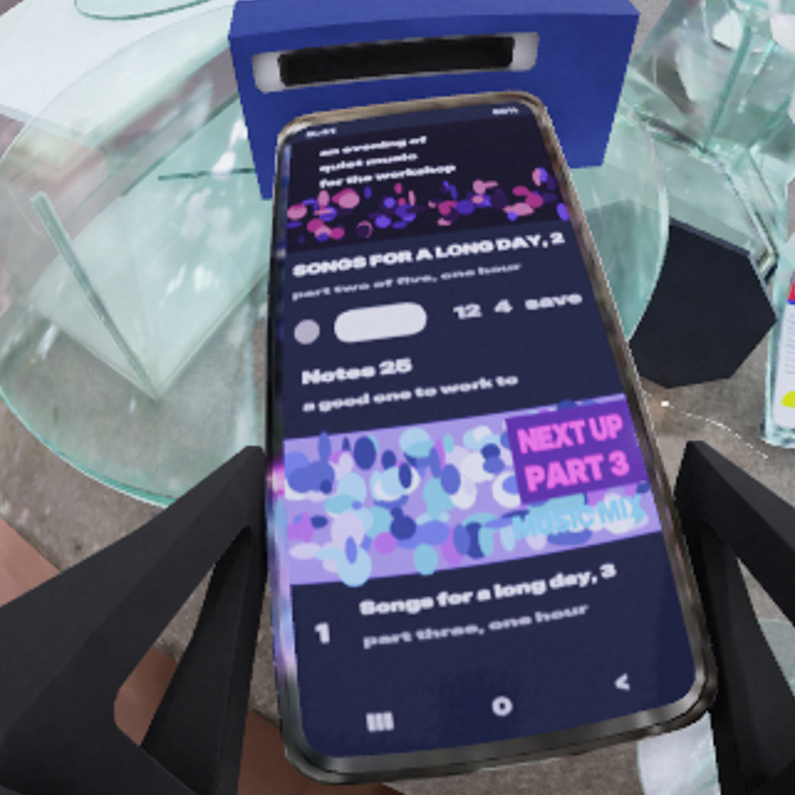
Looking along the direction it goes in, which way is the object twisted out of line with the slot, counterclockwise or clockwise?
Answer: It's twisted 4° counterclockwise out of line.
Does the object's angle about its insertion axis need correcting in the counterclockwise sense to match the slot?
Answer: No.
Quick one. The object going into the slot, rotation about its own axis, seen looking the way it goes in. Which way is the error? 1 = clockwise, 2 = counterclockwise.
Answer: 2
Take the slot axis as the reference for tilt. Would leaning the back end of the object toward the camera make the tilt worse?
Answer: No
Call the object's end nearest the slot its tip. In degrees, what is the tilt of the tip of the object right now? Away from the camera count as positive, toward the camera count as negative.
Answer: -2°
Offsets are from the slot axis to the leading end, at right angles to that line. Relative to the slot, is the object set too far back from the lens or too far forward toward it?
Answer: Too far back from the lens, 2.5 mm.
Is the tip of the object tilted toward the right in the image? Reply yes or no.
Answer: yes
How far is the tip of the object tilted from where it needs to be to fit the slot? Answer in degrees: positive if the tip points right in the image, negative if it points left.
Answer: +4°
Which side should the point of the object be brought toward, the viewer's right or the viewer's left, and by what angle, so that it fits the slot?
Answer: The viewer's left, 4°
